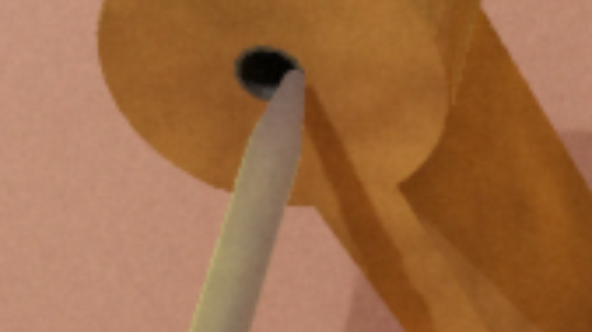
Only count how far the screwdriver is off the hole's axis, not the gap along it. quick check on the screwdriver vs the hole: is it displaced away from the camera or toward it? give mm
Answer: toward the camera, 1 mm
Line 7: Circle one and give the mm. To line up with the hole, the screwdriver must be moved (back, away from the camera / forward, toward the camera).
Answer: Back, away from the camera, 1 mm
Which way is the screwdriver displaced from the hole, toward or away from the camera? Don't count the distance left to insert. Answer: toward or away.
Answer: toward
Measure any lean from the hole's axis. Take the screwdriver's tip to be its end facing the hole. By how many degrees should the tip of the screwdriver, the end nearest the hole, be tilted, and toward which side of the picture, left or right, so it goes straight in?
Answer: 2° to the right
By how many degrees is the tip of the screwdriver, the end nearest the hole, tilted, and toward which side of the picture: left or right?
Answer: 2° to the left
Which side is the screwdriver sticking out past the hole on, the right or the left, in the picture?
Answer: right
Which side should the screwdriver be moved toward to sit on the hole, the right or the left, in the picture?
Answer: left
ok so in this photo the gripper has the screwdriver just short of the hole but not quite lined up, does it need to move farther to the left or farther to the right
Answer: farther to the left
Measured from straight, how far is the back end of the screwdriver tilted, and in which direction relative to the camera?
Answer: 3°, away from the camera
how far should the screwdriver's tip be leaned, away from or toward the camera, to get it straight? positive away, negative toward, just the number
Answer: +3°
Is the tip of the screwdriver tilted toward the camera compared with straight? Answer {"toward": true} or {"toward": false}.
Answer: {"toward": true}
